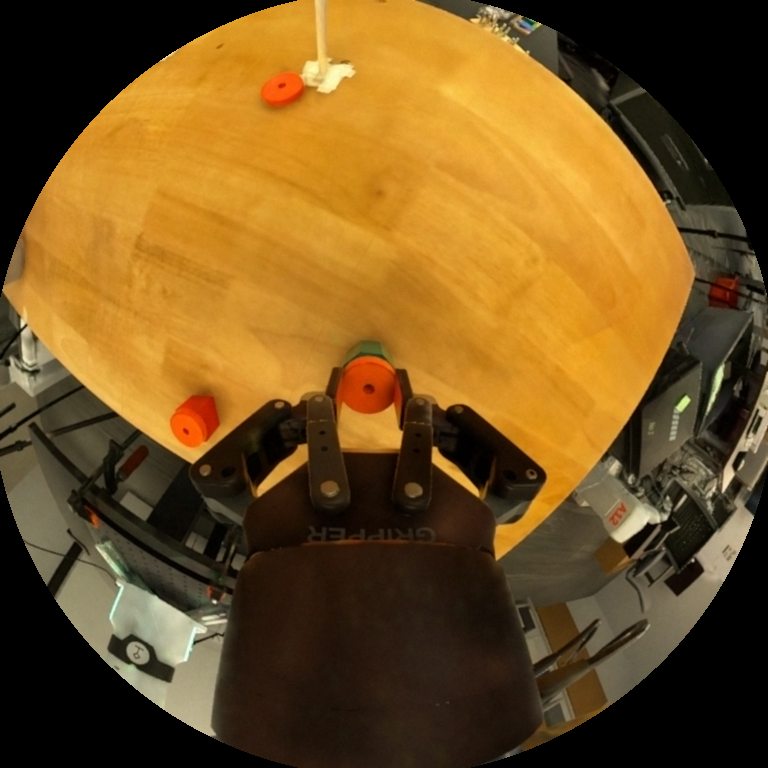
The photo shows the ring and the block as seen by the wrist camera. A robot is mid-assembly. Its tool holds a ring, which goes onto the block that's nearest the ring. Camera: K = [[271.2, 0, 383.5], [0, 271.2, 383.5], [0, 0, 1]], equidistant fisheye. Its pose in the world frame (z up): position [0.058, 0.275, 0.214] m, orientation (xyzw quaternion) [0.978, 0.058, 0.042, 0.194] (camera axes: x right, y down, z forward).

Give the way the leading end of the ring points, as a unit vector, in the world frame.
[0.00, 0.09, -1.00]

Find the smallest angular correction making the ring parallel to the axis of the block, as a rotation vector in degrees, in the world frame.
[-5, 0, 0]

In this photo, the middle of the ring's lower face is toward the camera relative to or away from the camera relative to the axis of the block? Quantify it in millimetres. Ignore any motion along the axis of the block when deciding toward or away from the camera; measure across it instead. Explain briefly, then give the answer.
Leading end at (368, 382), block at (368, 378)
Gap along the axis ≈ 12.6 mm
Pushed straight on, it lands at (368, 375)
Its miss has a component of 3.4 px toward the camera
Scale that way ≈ 1.34 px/mm
Offset = 3.4 / 1.34 = 2.5 mm
So: 2.5 mm toward

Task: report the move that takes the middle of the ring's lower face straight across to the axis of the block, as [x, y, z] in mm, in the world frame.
[0.2, -2.5, 0.0]

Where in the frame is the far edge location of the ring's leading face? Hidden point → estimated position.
(369, 406)

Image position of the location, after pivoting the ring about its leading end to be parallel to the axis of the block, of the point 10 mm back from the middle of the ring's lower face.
(369, 388)

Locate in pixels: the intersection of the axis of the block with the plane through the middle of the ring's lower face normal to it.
(368, 386)
